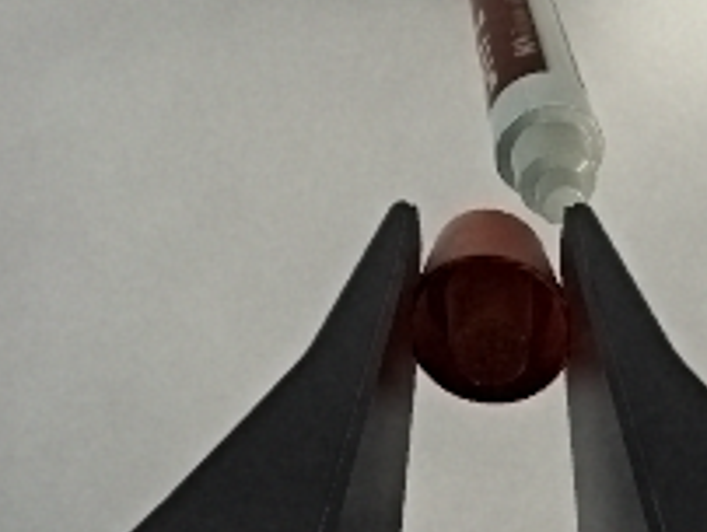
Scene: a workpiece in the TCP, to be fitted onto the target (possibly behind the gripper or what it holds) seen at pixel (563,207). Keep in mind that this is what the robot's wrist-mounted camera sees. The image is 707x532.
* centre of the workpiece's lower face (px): (489, 261)
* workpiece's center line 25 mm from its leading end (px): (476, 350)
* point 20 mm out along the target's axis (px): (590, 292)
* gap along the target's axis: 15.0 mm
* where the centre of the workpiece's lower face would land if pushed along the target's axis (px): (477, 199)
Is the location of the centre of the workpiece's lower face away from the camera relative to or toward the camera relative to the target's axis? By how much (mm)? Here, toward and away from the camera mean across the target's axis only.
toward, 5.1 mm
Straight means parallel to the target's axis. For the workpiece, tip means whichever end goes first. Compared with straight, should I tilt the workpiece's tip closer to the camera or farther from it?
Closer to the camera.
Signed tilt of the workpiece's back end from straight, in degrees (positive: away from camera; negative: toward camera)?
-15°
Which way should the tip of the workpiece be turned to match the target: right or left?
Left
